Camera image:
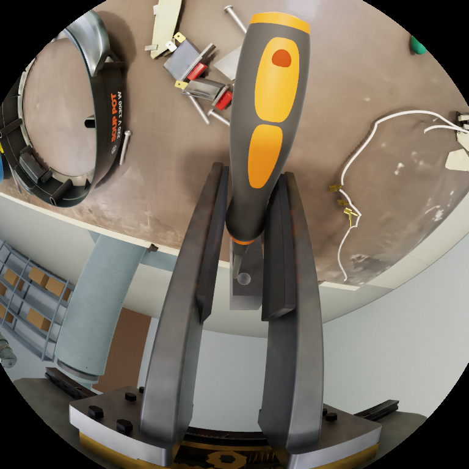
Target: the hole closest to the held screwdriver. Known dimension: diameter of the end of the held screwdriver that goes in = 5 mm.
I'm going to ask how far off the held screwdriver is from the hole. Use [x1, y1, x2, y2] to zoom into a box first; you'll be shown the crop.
[190, 230, 290, 330]
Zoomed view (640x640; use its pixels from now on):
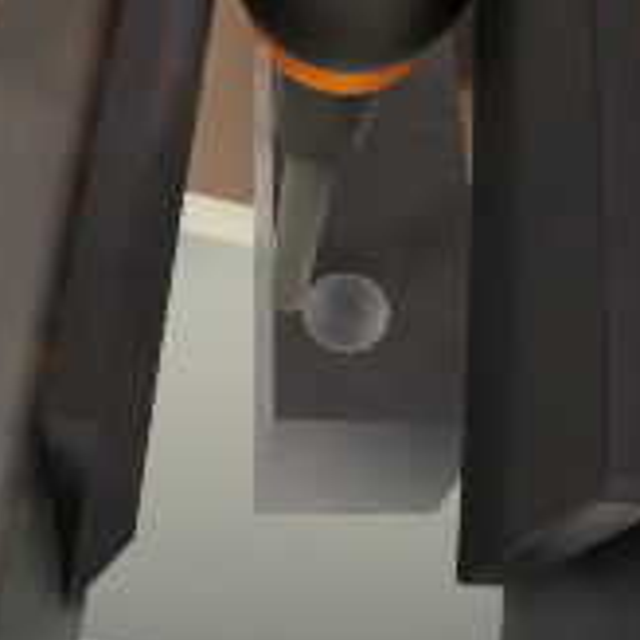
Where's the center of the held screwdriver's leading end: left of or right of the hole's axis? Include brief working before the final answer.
Leading end at (281,308), hole at (346,311)
Gap along the axis ≈ 0.2 mm
Pushed straight in, it lands at (281,309)
Its miss has a component of 63.1 px left
Scale that way ≈ 7.78 px/mm
Offset = 63.1 / 7.78 = 8.1 mm
Answer: left
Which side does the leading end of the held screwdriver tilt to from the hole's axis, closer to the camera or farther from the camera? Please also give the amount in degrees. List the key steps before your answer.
If it were straight, the held screwdriver would be seen about 27° from end-on
It's seen about 22° from end-on
Its tail end leans 27 - 22 = 5° closer to the camera, so its leading end points farther from the camera
Answer: farther, 5°
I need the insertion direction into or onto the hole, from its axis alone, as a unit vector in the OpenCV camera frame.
[-0.09, 0.64, 0.76]
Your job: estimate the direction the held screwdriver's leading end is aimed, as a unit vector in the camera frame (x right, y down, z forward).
[-0.08, 0.57, 0.82]
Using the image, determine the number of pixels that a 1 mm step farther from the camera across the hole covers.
6.9
